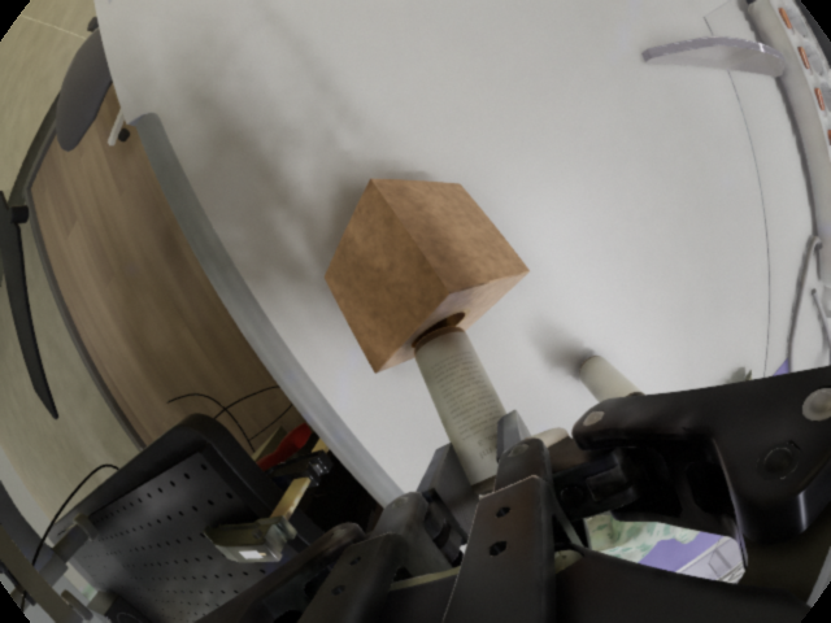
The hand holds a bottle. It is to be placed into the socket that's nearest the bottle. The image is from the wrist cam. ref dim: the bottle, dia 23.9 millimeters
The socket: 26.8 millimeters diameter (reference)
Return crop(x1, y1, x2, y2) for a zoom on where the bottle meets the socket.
crop(330, 240, 590, 500)
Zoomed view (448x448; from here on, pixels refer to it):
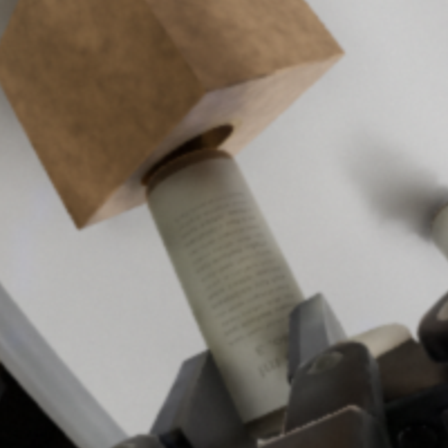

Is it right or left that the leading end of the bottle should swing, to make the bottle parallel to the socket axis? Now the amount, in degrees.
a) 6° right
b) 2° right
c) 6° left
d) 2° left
c

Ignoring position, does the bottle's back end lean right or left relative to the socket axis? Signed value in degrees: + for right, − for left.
-6

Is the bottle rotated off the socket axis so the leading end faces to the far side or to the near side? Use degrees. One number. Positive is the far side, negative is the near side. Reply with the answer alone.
+14

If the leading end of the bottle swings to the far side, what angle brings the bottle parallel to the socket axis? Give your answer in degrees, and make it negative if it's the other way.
-14

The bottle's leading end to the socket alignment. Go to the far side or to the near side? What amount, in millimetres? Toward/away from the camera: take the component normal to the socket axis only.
Can't tell exactly from this view: probably between 5.0 mm to the near side and 6.0 mm to the far side. A closer look or another angle would help.
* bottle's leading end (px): [187, 174]
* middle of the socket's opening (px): [187, 156]
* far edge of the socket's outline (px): [193, 165]
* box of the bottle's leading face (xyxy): [142, 145, 231, 200]
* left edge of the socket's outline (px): [141, 185]
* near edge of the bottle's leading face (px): [176, 155]
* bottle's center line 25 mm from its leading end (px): [229, 264]
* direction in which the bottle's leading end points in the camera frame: [-0.35, -0.78, 0.51]
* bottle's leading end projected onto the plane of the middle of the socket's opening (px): [179, 160]
